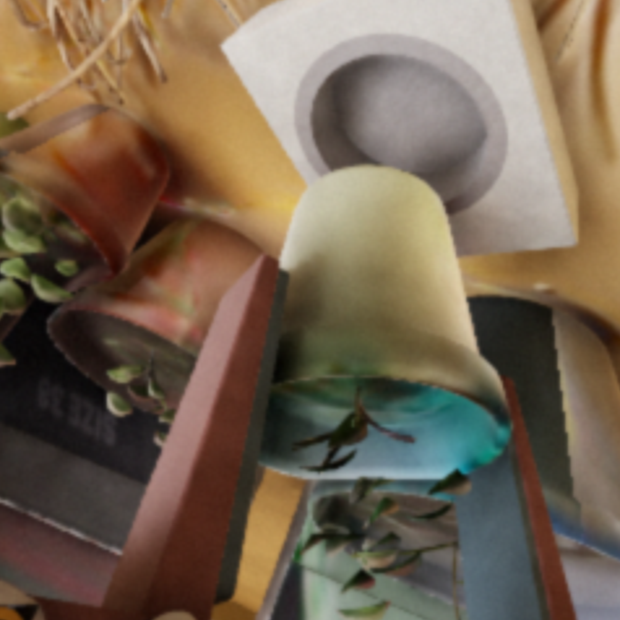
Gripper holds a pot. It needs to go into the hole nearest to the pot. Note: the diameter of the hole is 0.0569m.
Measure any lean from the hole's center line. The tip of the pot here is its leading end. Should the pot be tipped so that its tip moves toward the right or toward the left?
Its tip should move toward the right.
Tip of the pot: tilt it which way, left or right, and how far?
15° to the right
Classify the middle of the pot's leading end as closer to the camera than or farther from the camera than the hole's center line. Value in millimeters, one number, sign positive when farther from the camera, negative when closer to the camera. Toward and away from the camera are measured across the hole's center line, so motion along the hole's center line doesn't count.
24.5
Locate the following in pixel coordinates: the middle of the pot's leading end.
(370, 219)
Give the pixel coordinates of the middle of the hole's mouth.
(395, 139)
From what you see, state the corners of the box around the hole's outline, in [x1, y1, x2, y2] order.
[310, 54, 486, 208]
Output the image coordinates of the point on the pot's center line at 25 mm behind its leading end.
(368, 278)
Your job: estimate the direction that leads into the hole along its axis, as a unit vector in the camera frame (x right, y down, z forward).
[0.30, -0.67, 0.68]
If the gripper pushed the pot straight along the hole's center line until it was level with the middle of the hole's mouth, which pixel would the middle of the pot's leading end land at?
(380, 195)
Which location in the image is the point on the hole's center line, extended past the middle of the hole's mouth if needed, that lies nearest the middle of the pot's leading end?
(384, 163)
